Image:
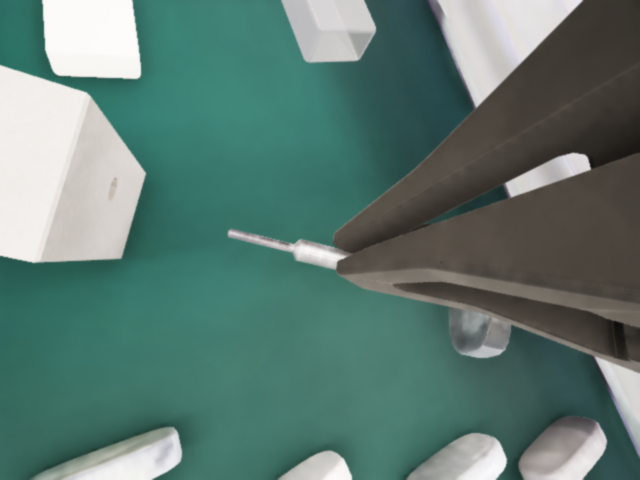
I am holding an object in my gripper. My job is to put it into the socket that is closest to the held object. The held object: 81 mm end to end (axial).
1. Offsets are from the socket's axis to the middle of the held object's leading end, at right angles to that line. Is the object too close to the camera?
Yes.
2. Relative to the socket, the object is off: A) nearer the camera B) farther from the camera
A
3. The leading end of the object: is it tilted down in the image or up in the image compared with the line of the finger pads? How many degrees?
0°
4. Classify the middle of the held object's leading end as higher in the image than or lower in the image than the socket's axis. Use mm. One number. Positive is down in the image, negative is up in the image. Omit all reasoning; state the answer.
3.3
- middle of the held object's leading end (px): (228, 232)
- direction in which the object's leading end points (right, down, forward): [-0.94, -0.24, -0.24]
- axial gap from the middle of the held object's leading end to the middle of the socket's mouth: 29.7 mm
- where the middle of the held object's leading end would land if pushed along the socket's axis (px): (105, 201)
